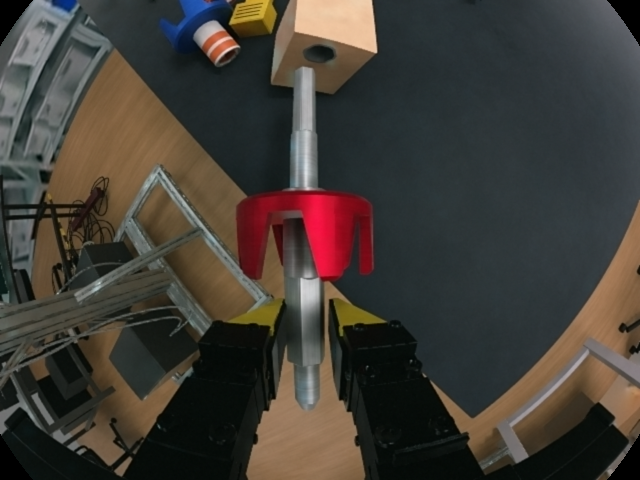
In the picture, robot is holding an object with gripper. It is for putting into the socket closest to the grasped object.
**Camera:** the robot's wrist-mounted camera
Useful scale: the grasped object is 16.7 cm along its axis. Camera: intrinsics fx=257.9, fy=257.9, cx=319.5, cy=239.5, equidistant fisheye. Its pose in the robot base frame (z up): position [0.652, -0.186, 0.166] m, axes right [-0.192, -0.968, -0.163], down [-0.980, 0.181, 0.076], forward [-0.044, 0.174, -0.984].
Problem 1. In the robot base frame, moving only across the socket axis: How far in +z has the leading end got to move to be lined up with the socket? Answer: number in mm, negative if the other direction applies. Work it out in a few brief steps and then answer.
Move right ≈ 7.3 mm, along [-0.21, -0.96, -0.21]
Move away from the camera ≈ -0.5 mm, along [0.04, 0.20, -0.98]
z: 7.3 × -0.21 + -0.5 × -0.98 = -1.0 mm
Answer: -1.0

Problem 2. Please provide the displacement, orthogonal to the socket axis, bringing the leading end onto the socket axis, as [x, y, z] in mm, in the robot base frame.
[-1.5, -7.1, -1.0]

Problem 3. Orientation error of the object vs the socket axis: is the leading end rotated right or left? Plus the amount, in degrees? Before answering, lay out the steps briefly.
Leading end at [304, 71]
50 mm back along its center line: [303, 159]
If it were straight, that would be at [301, 162]
The difference has a component of 2.8 px right
At about 2.2 px/mm, that's 2.8 / 2.2 = 1.3 mm
Its tail end leans asin(1.3 / 50) = 1° that way, so its leading end points left
Answer: left, 1 deg

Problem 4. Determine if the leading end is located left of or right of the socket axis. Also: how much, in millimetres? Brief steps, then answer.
Leading end at [304, 71], socket at [319, 54]
Gap along the axis ≈ 11.9 mm
Pushed straight in, it lands at [305, 54]
Its miss has a component of 13.9 px left
Scale that way ≈ 1.91 px/mm
Offset = 13.9 / 1.91 = 7.3 mm
Answer: left, 7.3 mm

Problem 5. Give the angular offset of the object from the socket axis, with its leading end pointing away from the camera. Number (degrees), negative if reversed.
6

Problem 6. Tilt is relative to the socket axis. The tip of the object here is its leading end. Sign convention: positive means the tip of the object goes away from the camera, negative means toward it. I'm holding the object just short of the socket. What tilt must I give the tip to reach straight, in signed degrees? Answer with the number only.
-6

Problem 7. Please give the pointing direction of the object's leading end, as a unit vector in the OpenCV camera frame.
[-0.01, -1.00, 0.02]

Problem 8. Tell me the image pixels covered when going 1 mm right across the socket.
1.9

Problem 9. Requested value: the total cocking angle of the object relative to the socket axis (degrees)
6 deg
